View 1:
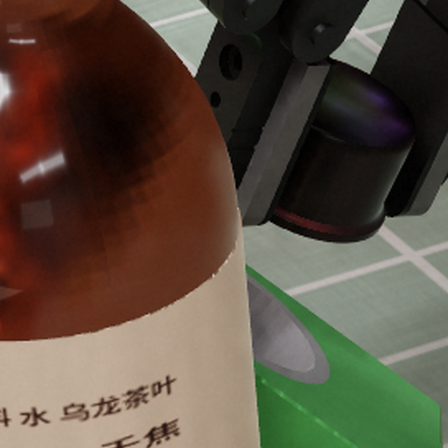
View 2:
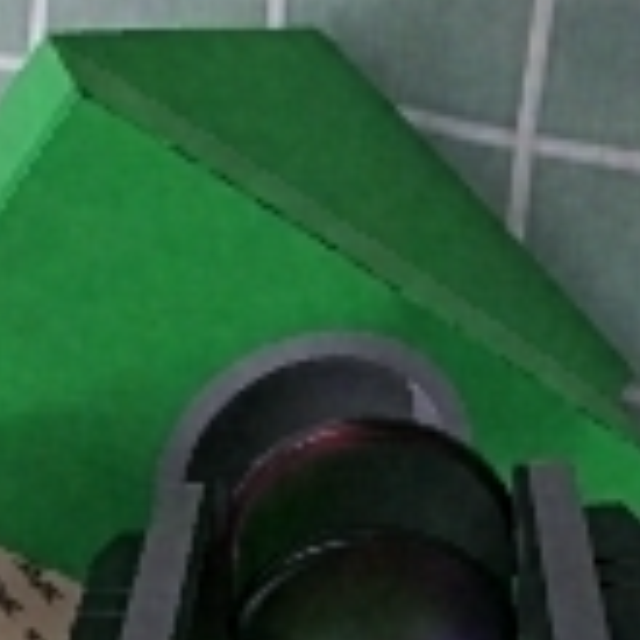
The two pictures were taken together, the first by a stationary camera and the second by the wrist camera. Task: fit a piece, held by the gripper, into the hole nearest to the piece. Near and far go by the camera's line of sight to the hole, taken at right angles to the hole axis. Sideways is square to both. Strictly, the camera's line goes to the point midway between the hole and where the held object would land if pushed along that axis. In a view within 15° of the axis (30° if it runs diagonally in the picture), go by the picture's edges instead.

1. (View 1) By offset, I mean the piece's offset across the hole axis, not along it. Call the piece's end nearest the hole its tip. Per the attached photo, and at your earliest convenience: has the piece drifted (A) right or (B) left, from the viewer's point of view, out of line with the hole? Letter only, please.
B

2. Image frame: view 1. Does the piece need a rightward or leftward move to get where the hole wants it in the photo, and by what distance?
Rightward, 5.2 mm

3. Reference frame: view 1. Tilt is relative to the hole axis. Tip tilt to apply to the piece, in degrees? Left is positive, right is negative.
+11.4°

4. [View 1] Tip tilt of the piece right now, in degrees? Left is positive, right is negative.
-11.4°

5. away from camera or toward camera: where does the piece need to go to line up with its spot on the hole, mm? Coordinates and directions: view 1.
toward camera, 3.7 mm

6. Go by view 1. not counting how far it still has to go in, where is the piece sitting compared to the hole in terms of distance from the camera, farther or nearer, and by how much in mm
farther, 3.7 mm

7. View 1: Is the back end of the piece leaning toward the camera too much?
Yes

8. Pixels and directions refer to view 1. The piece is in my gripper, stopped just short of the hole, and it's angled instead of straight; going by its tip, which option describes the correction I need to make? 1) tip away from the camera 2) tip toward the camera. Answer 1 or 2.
2
